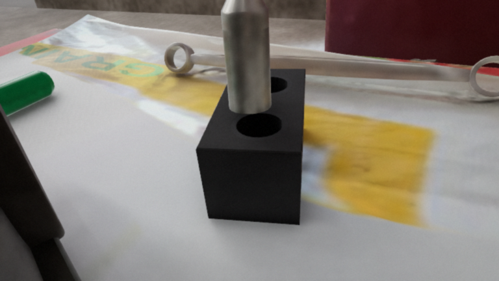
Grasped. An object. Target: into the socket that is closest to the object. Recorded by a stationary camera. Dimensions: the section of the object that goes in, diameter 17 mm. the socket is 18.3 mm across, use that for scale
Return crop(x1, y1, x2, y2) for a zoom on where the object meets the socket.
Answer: crop(150, 0, 360, 210)
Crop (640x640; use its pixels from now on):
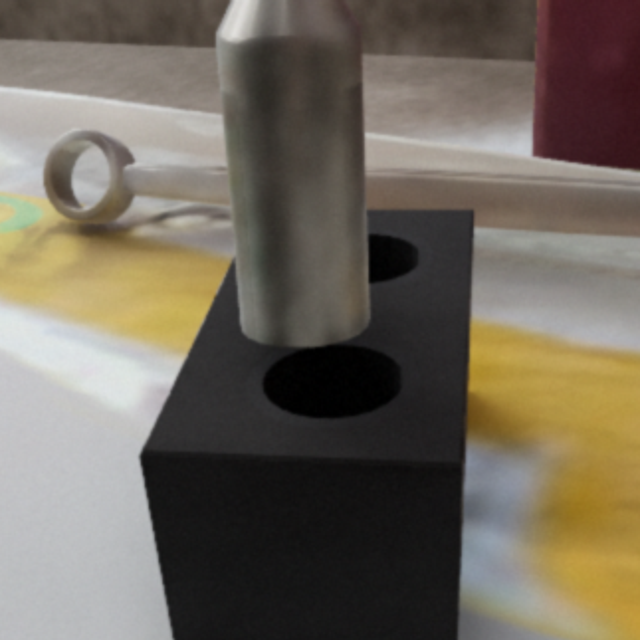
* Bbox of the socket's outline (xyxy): [262, 344, 404, 418]
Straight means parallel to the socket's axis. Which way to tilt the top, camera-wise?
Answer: Toward the camera.
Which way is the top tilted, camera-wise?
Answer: Away from the camera.
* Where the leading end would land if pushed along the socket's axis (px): (307, 363)
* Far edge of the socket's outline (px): (330, 344)
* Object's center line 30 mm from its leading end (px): (294, 85)
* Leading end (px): (305, 325)
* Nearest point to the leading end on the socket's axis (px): (330, 340)
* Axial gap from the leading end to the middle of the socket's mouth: 6 mm
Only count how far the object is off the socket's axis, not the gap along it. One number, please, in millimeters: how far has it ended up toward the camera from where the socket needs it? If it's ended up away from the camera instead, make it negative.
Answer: -5 mm
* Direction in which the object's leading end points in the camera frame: [0.04, 0.89, 0.45]
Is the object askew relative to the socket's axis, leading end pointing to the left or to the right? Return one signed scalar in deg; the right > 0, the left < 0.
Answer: -1
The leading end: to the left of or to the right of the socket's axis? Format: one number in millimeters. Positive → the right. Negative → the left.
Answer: -3
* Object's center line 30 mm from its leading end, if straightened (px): (289, 93)
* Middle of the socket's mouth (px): (333, 379)
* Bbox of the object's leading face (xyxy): [241, 303, 369, 349]
